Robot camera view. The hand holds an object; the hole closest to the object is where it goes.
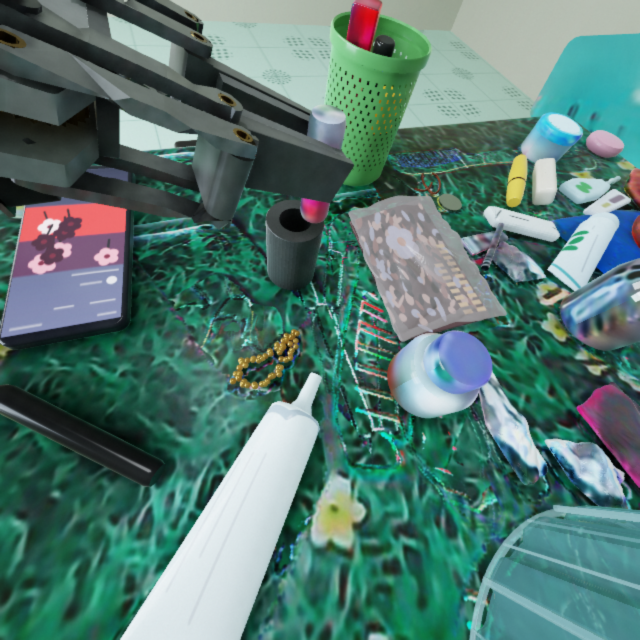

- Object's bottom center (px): x=313, y=214
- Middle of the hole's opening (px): x=295, y=219
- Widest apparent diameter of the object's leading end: 26 px
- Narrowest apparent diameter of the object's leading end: 18 px
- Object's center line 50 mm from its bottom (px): x=325, y=134
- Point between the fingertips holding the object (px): x=322, y=158
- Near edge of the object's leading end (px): x=312, y=223
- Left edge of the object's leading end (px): x=300, y=212
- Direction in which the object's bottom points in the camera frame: [-0.14, 0.46, 0.88]
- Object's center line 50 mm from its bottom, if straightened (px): x=326, y=134
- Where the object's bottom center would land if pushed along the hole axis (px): x=312, y=224
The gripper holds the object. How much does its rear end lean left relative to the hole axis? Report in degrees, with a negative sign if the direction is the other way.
0.5
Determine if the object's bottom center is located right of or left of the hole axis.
Right
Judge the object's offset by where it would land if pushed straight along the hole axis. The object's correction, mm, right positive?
-11 mm
